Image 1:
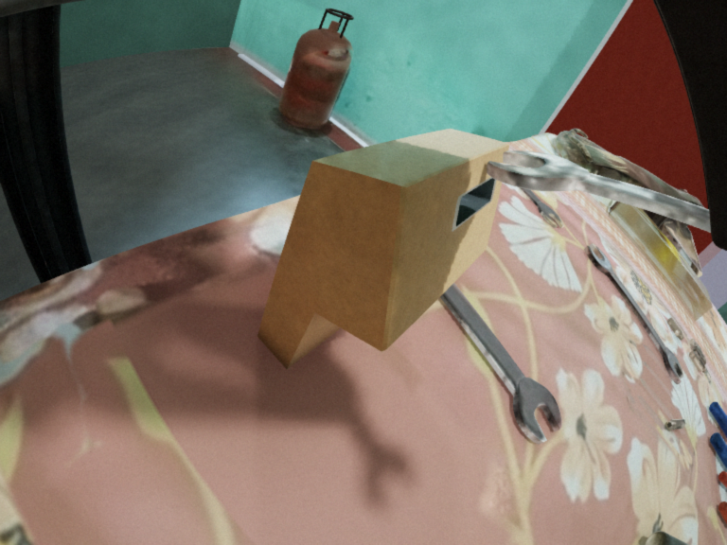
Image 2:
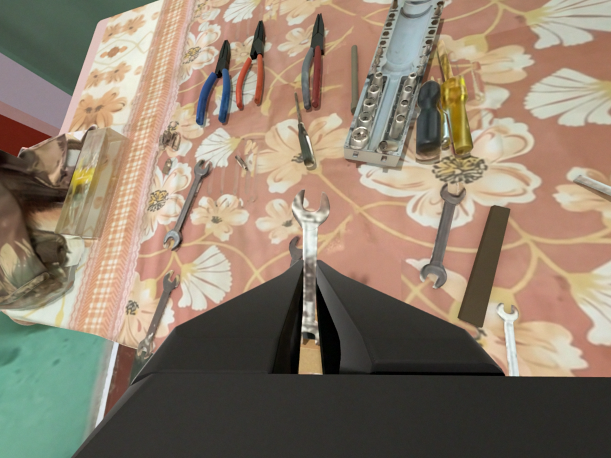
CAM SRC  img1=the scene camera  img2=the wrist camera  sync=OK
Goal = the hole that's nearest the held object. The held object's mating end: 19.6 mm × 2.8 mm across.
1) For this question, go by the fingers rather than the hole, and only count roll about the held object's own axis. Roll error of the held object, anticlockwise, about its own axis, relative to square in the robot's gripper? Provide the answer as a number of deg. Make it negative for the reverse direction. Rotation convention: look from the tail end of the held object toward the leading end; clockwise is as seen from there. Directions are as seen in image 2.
-6
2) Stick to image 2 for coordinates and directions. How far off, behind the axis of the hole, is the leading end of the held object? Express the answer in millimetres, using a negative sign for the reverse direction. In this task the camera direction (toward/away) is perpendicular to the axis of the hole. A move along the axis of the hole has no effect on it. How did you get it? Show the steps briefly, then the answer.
Image 2: leading end at (308, 343), hole at (308, 334)
Image 1: leading end at (496, 161), hole at (477, 199)
Let g be the gap along the axis, d the offset away from image 2's camera, and s the offset to the right in image 2
s ≈ -0.2 mm
In image 2 it looks -5.1 mm out along the axis: 0.75 g + 0.66 d = -5.1
In image 1 it looks -9.6 mm across the axis (down is positive): 0.81 d + 0.59 s = -9.6
Solving: g = 3.5 mm, d = -11.7 mm
So: -11.7
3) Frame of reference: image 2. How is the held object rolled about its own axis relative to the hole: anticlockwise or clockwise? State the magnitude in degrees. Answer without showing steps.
anticlockwise, 7°
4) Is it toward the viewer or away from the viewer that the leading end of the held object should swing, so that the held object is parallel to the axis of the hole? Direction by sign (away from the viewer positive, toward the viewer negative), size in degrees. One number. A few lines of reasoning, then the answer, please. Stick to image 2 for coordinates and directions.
Leading end at (308, 343)
50 mm back along its center line: (310, 280)
If it were straight, that would be at (302, 273)
The difference has a component of 5.9 px toward the viewer
At about 0.76 px/mm, that's 5.9 / 0.76 = 7.8 mm
Its tail end leans asin(7.8 / 50) = 9° that way, so its leading end points away from the viewer
So: -9
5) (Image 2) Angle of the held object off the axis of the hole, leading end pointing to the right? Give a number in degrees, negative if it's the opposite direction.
-5
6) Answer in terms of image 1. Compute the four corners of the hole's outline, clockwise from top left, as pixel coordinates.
(461, 197), (495, 176), (490, 200), (455, 227)
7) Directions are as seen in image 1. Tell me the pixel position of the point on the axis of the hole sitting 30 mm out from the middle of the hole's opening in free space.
(593, 242)
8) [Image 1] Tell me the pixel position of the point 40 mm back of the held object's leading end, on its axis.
(673, 207)
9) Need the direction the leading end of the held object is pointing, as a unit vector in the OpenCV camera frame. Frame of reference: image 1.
[-0.71, -0.32, 0.63]
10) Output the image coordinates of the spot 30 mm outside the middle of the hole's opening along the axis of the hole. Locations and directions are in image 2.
(304, 297)
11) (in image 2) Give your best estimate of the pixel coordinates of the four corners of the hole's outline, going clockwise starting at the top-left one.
(293, 329), (325, 332), (323, 340), (290, 336)
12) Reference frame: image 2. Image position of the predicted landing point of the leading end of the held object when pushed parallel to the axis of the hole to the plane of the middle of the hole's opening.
(308, 347)
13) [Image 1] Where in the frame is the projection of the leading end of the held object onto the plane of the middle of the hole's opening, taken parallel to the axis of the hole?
(481, 157)
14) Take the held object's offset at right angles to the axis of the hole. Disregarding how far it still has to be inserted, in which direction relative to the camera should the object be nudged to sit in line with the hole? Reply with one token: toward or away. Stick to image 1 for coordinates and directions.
away
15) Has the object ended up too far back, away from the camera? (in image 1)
No
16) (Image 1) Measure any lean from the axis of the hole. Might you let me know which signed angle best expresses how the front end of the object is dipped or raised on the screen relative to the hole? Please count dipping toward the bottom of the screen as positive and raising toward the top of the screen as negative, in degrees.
+5°
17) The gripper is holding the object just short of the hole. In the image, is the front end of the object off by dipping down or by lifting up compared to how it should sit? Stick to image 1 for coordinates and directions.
down
